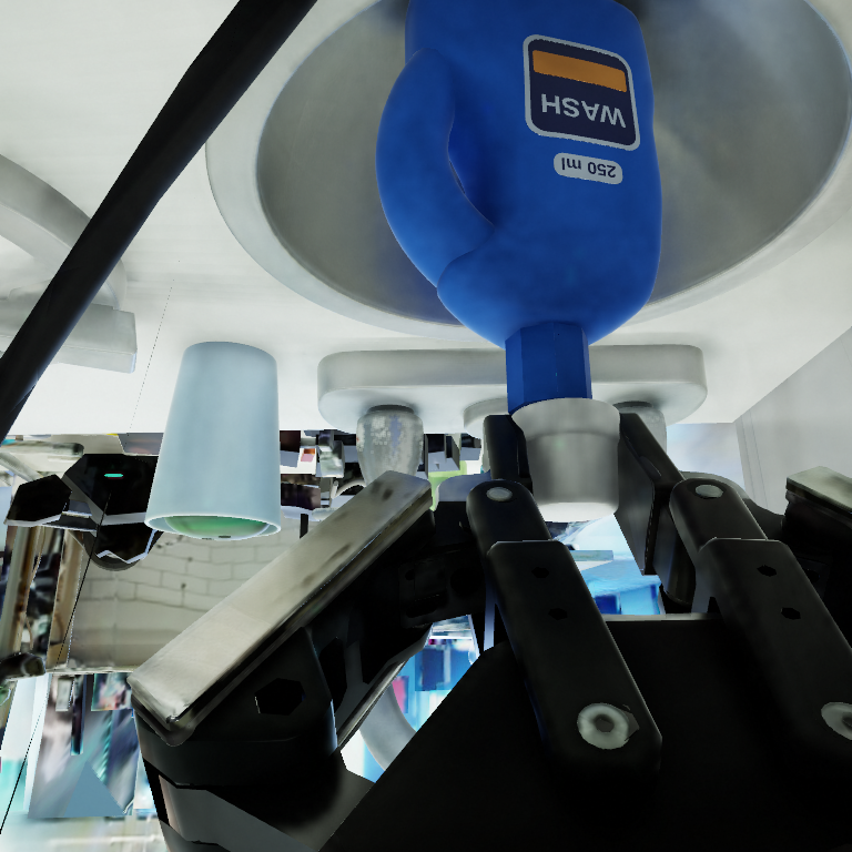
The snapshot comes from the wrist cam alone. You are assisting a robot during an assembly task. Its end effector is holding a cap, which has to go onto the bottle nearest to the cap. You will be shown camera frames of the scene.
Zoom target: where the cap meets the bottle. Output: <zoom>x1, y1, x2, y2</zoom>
<zoom>470, 330, 670, 530</zoom>
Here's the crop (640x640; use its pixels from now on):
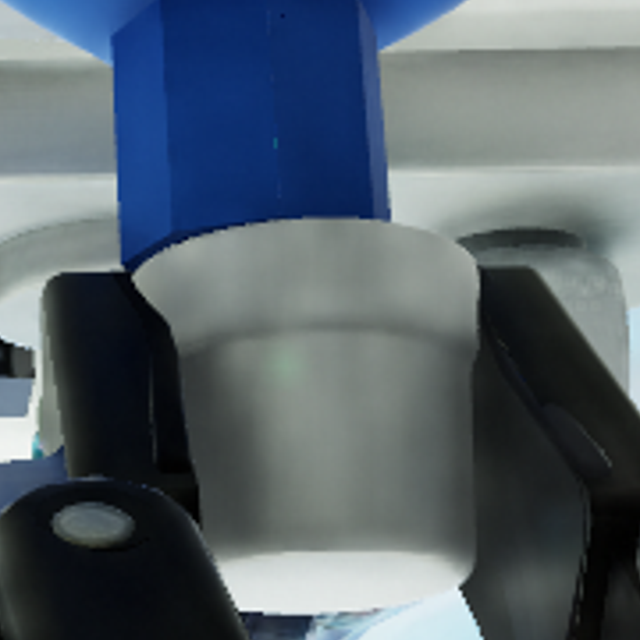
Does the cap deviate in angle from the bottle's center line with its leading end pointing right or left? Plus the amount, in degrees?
0 degrees
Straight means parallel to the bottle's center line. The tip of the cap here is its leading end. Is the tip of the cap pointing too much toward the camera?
No
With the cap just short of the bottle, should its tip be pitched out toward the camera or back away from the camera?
Out toward the camera
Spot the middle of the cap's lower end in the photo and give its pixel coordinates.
(299, 281)
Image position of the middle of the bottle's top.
(257, 265)
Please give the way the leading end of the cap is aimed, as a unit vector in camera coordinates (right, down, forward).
[0.00, -0.94, 0.34]
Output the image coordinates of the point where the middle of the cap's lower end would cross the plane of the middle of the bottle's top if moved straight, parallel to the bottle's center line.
(298, 263)
